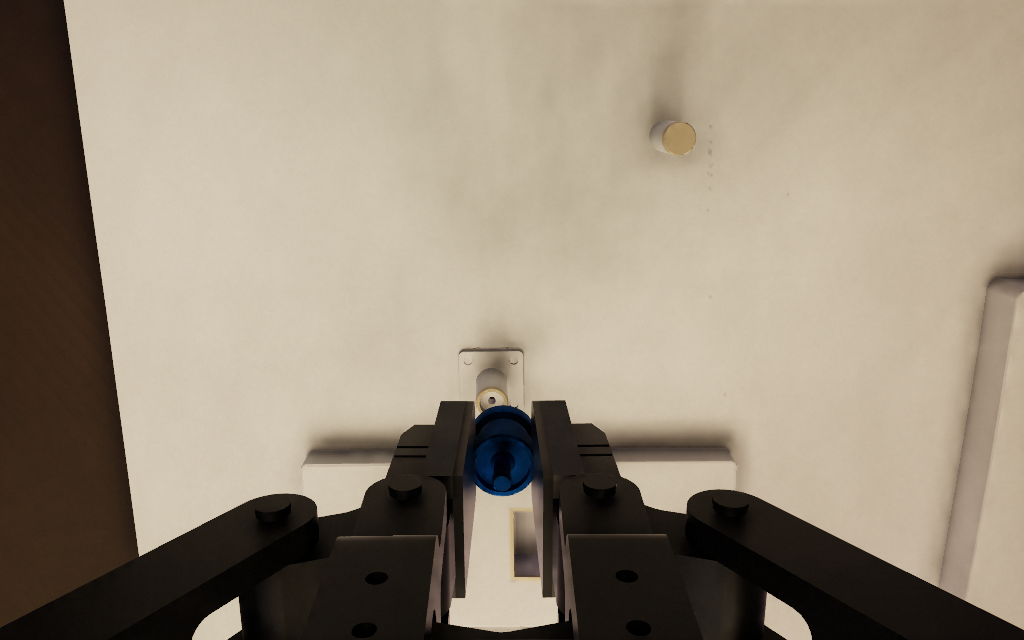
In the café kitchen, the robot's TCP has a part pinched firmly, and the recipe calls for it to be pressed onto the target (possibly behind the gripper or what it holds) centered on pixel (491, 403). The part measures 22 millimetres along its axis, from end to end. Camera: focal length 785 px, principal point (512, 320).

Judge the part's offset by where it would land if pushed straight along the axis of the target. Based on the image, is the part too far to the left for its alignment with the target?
No
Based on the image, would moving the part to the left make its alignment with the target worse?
No
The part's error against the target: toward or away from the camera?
Toward
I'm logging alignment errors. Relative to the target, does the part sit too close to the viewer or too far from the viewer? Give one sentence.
It sits too close to the viewer.
